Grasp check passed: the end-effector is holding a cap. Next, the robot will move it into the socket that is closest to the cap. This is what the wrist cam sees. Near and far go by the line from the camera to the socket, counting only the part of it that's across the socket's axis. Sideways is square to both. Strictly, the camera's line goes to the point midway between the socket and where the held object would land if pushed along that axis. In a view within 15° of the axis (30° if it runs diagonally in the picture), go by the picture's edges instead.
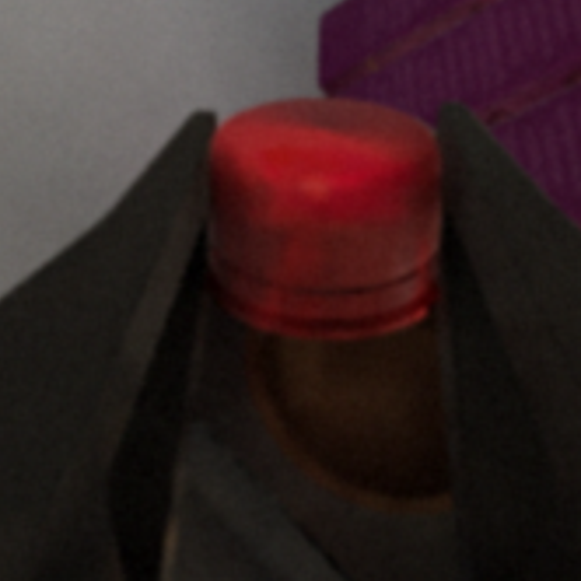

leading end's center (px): (323,273)
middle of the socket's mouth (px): (387,365)
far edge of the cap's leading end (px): (366,224)
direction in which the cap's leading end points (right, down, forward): [0.00, 0.95, 0.32]
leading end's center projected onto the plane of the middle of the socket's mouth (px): (296,338)
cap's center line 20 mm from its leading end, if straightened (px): (361,180)
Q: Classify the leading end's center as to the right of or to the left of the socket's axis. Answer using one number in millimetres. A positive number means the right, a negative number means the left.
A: -14
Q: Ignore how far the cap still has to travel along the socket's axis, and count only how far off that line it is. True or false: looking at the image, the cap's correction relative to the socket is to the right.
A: True
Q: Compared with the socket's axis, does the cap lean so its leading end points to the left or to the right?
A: right
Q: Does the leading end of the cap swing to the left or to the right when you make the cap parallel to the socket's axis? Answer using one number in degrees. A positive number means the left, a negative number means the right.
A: +20
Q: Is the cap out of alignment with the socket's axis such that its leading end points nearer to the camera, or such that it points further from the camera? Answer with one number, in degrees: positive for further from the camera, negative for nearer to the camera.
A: -20
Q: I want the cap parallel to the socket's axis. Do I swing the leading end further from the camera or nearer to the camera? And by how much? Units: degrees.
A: further, 20°
